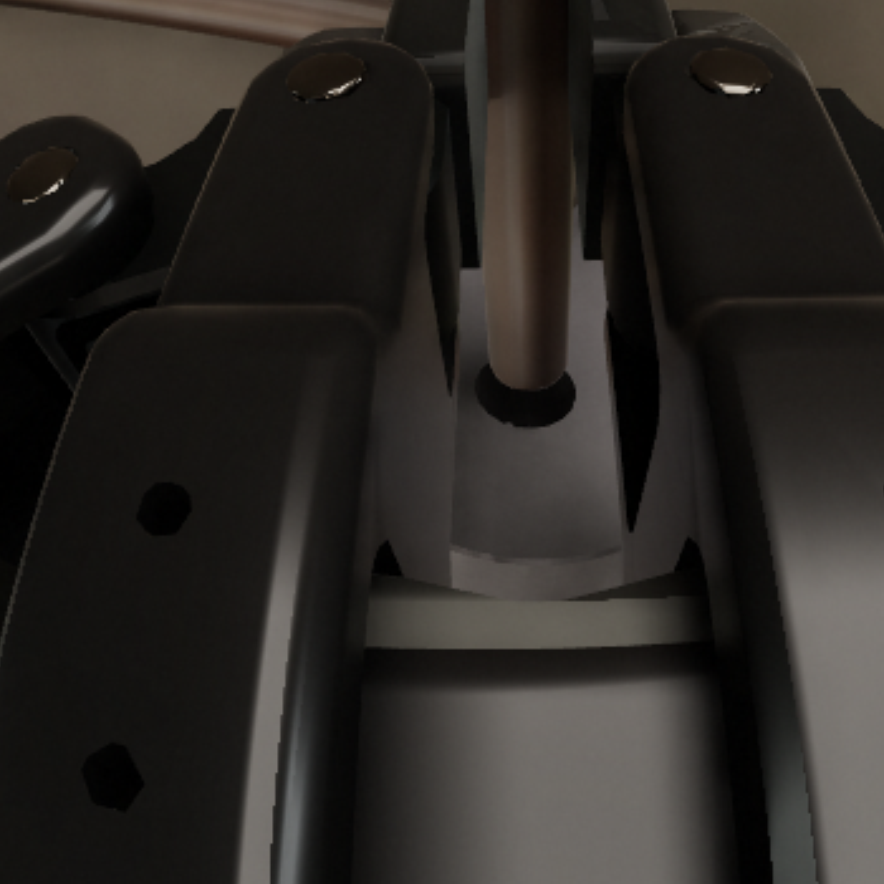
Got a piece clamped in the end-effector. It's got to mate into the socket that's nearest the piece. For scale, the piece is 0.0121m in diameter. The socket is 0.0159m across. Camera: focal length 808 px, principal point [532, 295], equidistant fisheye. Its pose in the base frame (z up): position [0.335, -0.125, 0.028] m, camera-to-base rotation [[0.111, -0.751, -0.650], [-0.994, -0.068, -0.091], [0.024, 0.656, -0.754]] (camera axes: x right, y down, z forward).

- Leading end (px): [528, 363]
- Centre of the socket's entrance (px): [525, 389]
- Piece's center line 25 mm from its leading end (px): [526, 238]
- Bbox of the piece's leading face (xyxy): [489, 335, 567, 393]
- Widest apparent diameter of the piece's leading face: 78 px
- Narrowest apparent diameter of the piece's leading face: 58 px
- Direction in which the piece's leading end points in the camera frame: [0.01, 0.72, 0.69]
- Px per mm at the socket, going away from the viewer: 4.7
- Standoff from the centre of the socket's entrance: 0.42 cm
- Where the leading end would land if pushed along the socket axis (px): [526, 381]
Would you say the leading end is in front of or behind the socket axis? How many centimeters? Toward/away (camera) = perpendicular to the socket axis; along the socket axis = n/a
0.16 cm behind
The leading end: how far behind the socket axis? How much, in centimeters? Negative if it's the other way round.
0.16
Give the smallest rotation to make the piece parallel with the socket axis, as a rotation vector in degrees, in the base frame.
[0, 3, -7]
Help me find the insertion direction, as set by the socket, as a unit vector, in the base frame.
[-1.00, 0.00, 0.00]
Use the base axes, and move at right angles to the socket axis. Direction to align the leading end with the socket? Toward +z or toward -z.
+z
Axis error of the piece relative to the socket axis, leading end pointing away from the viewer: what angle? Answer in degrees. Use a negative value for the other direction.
4
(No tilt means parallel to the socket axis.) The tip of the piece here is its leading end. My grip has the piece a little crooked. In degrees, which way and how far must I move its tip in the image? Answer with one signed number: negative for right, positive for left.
7°
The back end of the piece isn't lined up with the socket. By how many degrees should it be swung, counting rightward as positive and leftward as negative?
+7°
